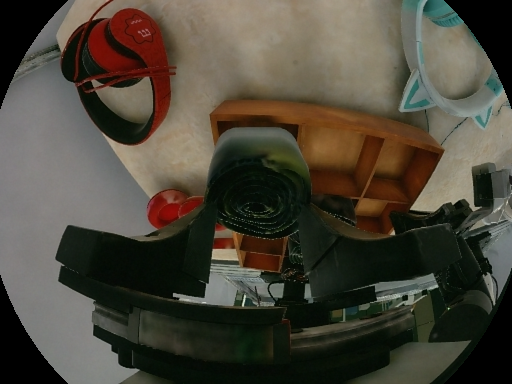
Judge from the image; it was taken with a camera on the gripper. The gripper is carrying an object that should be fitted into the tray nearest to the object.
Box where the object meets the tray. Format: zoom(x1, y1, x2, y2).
zoom(160, 80, 350, 270)
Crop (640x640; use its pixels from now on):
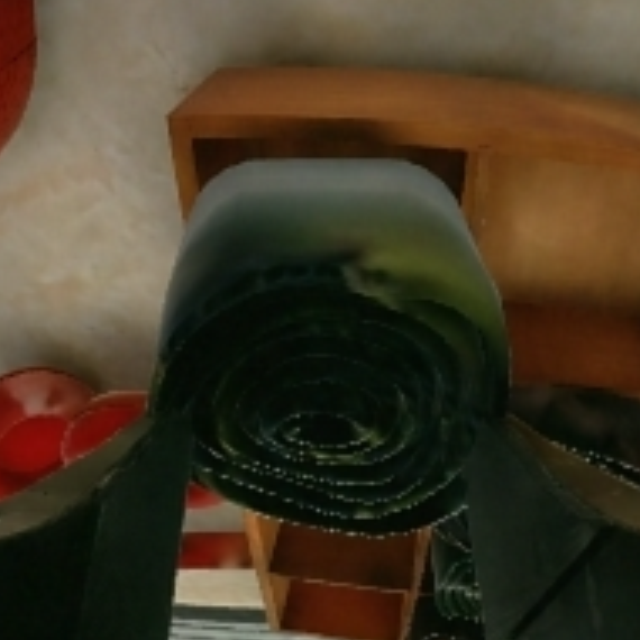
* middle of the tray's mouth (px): (333, 262)
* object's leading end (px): (325, 280)
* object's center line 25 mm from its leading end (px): (324, 332)
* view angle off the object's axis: 34°
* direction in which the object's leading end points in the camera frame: [0.01, -0.68, 0.74]
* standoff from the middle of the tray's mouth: 9 mm
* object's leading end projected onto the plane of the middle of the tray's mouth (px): (330, 263)
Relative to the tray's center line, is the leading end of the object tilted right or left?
left
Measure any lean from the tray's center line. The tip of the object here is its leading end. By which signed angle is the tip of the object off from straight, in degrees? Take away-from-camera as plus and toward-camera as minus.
+4°
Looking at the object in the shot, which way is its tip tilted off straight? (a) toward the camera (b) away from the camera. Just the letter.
b
